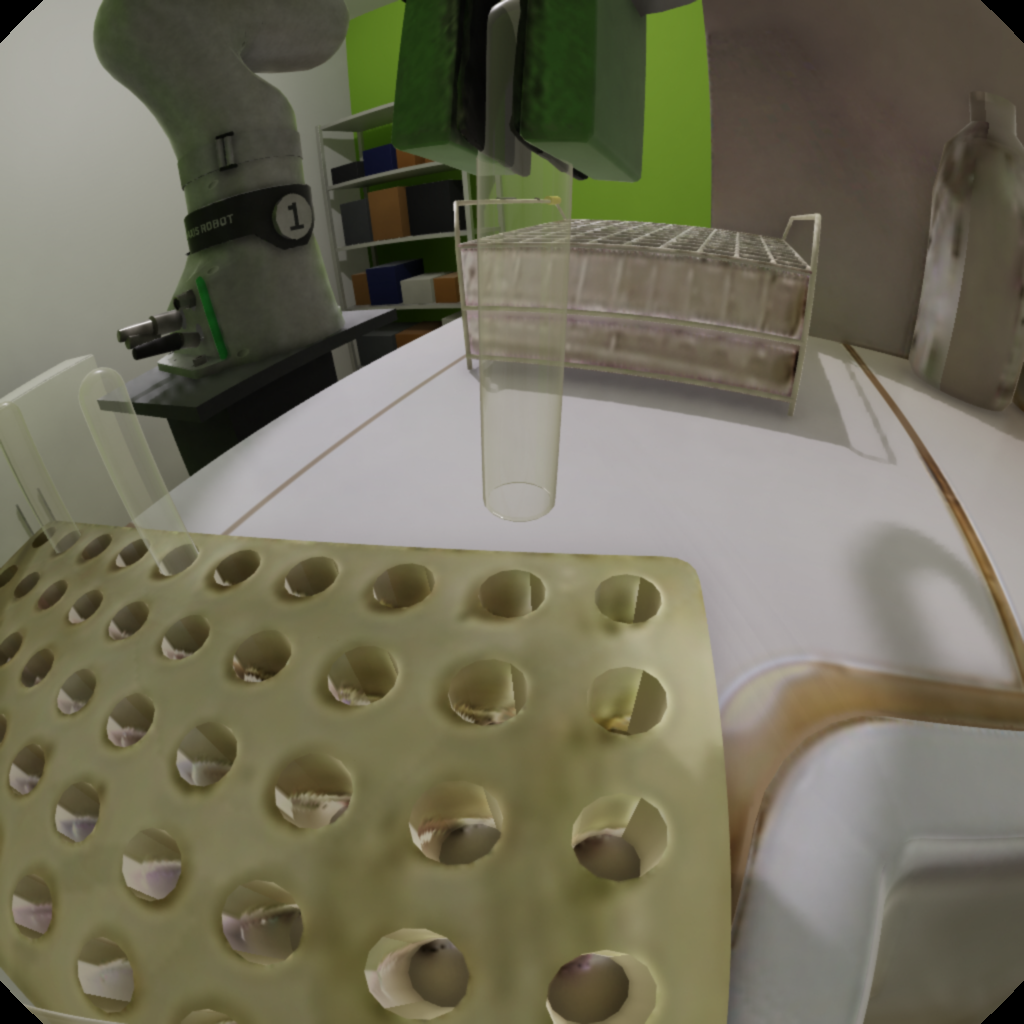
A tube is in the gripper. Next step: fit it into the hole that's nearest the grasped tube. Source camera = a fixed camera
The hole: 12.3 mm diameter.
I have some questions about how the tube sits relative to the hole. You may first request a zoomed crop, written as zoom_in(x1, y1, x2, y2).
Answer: zoom_in(270, 180, 770, 680)
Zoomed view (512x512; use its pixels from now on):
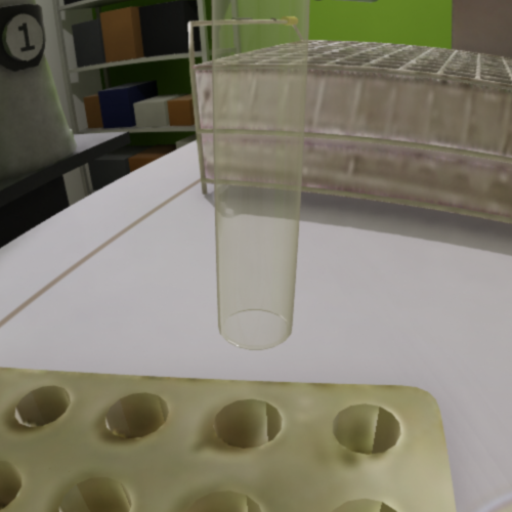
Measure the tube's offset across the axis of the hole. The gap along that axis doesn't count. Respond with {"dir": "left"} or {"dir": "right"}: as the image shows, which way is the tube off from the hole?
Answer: {"dir": "right"}
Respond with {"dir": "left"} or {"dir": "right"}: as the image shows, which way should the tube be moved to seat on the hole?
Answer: {"dir": "left"}
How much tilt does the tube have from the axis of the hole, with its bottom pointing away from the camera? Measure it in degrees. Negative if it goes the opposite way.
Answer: 1
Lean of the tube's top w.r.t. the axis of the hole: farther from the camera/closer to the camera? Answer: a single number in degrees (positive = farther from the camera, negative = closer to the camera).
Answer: -1
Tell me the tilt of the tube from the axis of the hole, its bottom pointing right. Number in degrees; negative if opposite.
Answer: -4
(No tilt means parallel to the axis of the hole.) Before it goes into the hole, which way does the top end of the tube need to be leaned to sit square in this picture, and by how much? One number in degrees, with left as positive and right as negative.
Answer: 4°
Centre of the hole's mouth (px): (247, 422)
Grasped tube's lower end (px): (255, 329)
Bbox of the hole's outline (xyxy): [213, 399, 282, 448]
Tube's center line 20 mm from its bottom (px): (257, 206)
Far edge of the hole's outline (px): (246, 398)
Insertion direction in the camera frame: [0.06, 0.81, 0.59]
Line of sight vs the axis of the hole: 45 degrees
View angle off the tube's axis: 55 degrees
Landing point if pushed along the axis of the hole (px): (261, 419)
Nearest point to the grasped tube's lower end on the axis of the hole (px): (239, 332)
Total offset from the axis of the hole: 0.0024 m
